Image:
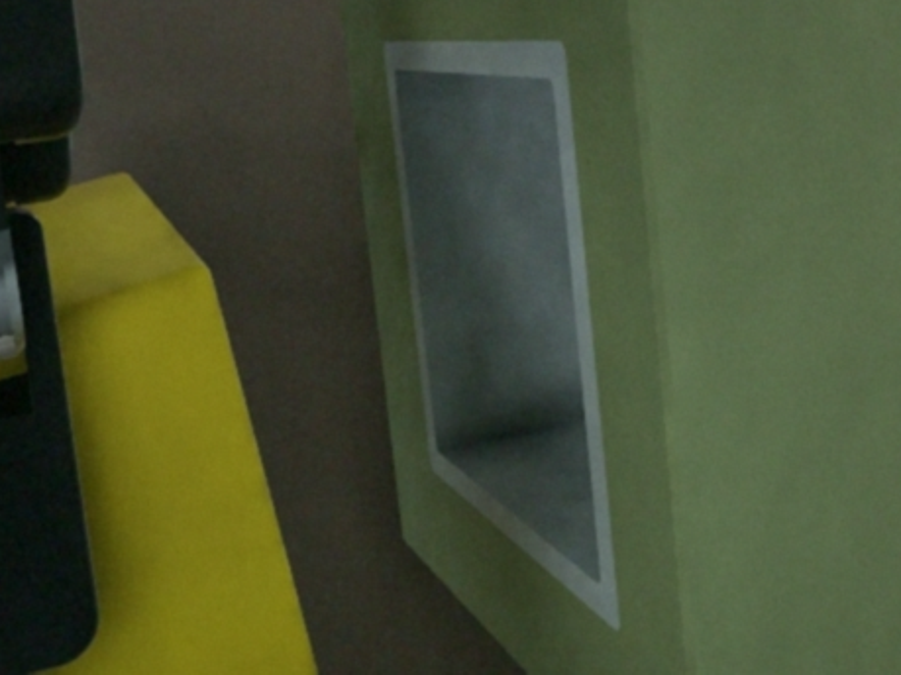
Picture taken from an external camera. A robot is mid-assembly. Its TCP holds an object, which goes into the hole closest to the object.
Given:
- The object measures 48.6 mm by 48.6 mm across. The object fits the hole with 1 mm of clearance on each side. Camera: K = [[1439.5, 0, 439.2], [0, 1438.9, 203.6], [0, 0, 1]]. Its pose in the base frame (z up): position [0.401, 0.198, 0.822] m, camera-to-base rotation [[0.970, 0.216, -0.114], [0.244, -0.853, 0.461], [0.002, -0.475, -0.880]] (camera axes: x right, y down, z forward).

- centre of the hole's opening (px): (484, 296)
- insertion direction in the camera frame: [0.94, -0.15, 0.31]
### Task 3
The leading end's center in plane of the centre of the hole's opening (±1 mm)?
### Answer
no
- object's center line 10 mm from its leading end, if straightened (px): (126, 444)
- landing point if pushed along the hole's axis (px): (501, 370)
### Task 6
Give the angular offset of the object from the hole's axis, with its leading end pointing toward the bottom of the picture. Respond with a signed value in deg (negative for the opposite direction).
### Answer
-8
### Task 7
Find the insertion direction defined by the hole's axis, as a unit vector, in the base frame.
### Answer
[0.84, 0.50, -0.20]
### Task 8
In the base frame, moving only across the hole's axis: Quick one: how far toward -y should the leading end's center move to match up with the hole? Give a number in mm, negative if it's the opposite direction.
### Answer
-7.3
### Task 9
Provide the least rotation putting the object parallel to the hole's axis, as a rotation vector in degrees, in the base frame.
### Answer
[-4, 4, -6]
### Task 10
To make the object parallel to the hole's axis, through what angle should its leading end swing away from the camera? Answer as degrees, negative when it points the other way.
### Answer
2
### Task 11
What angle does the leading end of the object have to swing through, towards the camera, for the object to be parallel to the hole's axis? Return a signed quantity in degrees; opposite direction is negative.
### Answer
-2
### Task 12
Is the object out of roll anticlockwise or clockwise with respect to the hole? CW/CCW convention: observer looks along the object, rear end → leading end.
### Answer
clockwise
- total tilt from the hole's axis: 8°
